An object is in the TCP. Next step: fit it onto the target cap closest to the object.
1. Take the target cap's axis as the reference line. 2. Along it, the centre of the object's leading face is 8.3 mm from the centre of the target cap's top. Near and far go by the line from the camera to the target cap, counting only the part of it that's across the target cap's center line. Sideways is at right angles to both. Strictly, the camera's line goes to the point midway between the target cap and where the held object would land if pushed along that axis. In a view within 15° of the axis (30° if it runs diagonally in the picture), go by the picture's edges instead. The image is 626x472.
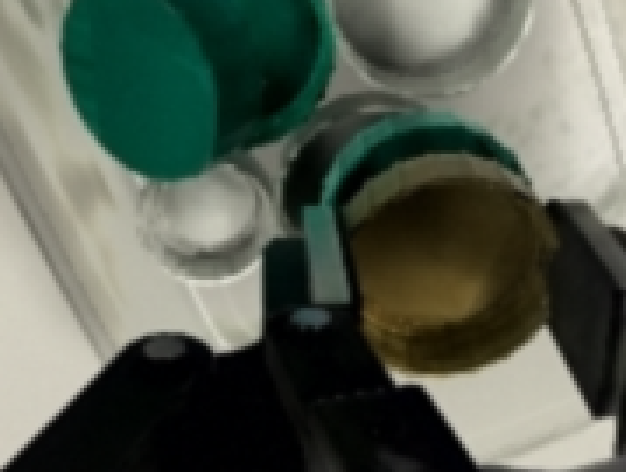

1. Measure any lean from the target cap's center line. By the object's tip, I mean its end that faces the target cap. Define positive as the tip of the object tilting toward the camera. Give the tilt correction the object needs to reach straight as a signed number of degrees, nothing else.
-4

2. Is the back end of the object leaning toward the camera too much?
No

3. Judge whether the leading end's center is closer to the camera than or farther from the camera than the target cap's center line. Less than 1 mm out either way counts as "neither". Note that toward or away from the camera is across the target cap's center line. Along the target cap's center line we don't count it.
neither

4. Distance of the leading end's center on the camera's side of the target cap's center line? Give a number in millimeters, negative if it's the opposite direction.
0

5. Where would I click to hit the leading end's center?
(439,250)

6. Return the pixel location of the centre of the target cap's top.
(431,229)

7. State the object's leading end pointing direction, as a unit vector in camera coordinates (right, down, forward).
[-0.04, -0.37, 0.93]

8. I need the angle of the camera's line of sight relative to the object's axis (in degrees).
33

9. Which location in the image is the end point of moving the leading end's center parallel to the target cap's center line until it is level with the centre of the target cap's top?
(431,230)
